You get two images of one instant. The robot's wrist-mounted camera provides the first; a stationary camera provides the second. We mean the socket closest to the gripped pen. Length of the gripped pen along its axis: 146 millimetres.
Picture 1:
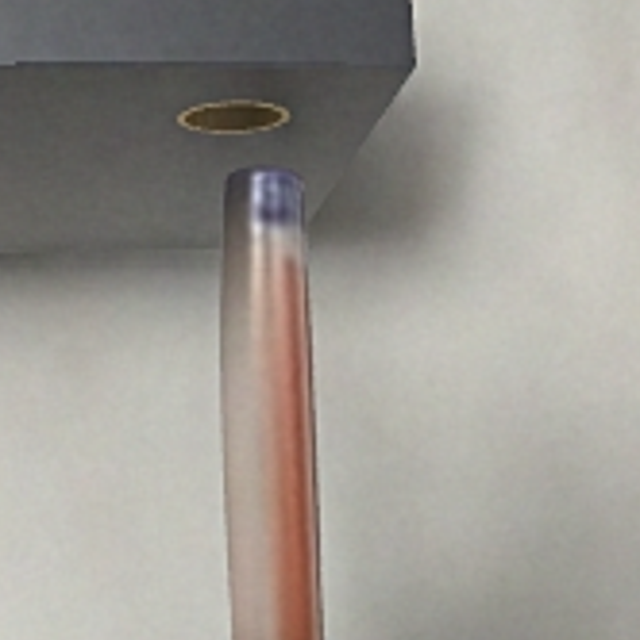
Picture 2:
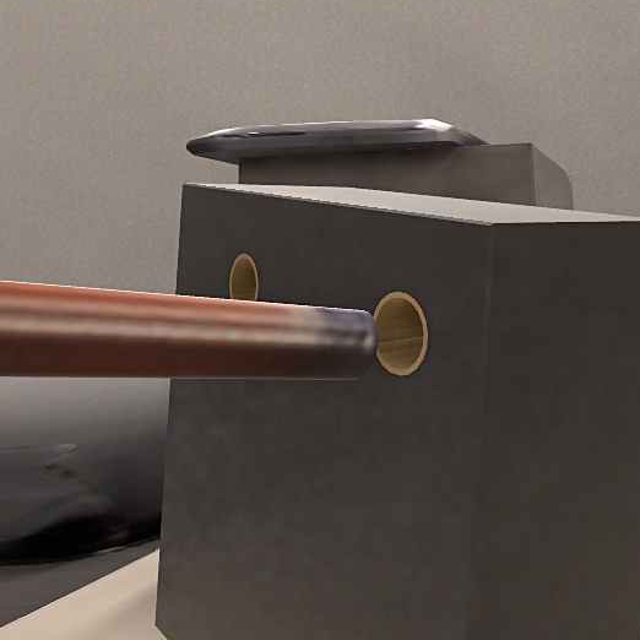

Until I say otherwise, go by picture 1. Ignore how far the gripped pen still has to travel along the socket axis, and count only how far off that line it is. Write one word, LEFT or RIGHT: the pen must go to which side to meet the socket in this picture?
LEFT
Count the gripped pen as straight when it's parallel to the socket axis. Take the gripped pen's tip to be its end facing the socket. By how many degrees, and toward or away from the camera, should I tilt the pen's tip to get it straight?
10 degrees, toward the camera.
